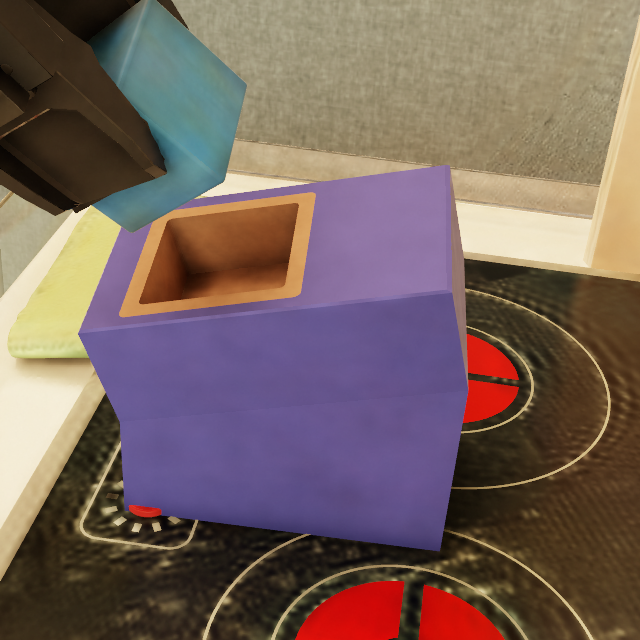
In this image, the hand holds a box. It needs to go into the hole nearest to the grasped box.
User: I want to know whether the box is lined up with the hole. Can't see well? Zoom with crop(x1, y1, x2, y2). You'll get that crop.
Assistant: crop(70, 40, 420, 390)
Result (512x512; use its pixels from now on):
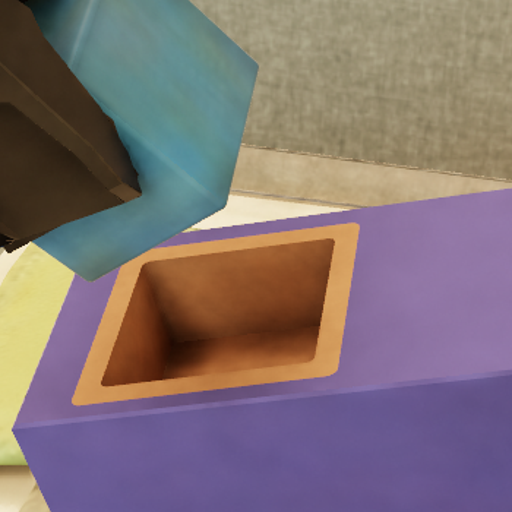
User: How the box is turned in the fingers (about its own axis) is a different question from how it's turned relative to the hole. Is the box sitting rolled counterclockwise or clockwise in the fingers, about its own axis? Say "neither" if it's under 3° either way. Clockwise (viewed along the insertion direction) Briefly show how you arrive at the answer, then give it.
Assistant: Across its leading end, its midline runs from (111, 213) to (246, 133)
Square in the fingers, that would run from (108, 222) to (248, 124)
So it's rolled about 8° clockwise
So: Clockwise
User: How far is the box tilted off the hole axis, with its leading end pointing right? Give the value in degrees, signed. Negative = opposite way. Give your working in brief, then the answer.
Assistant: Leading end at (176, 174)
10 mm back along its center line: (126, 134)
If it were straight, that would be at (156, 116)
The difference has a component of 34.3 px left
At about 6.87 px/mm, that's 34.3 / 6.87 = 5.0 mm
Its back end leans asin(5.0 / 10) = 30° that way, so its leading end points right
So: 30
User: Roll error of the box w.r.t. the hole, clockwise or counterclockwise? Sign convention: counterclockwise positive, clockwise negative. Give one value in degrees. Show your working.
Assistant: Across its leading end, its midline runs from (111, 213) to (246, 133)
Matched to the hole, that would run from (108, 223) to (248, 122)
So it's rolled about 9° clockwise
So: -9
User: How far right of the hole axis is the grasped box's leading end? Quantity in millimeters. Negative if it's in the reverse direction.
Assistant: -0.2
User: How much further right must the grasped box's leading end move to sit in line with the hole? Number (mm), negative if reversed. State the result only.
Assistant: 0.2
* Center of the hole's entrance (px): (222, 309)
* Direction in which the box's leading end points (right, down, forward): [0.65, 0.50, 0.57]
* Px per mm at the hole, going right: 6.2
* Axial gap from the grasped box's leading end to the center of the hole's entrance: 25.7 mm
